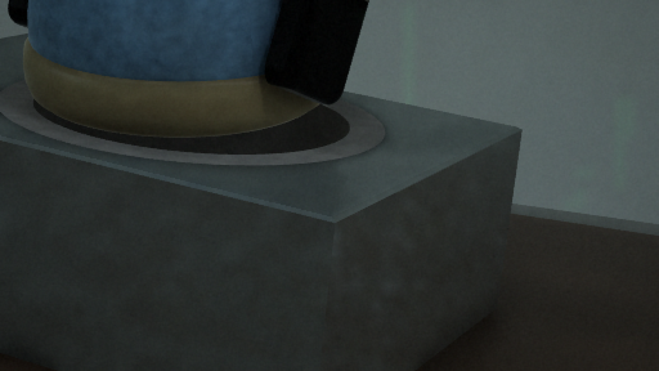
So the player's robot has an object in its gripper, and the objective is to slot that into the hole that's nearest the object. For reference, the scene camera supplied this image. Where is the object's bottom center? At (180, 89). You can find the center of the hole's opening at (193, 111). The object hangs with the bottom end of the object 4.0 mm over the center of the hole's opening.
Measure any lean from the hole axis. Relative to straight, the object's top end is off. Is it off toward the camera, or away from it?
toward
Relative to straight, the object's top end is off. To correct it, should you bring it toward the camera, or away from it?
away
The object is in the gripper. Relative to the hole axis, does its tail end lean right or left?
Left
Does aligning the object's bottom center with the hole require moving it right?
Yes
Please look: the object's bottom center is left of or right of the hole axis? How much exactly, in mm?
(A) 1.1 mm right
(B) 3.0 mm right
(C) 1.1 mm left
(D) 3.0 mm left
D
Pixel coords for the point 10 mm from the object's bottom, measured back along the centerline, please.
(180, 44)
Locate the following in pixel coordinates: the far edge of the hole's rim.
(195, 78)
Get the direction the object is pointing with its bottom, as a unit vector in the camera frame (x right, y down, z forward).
[-0.03, 0.93, 0.37]
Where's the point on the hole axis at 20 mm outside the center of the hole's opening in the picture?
(200, 18)
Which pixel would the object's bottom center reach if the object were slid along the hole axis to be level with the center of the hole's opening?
(179, 108)
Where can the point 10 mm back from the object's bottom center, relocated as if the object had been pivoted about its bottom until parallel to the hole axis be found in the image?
(184, 43)
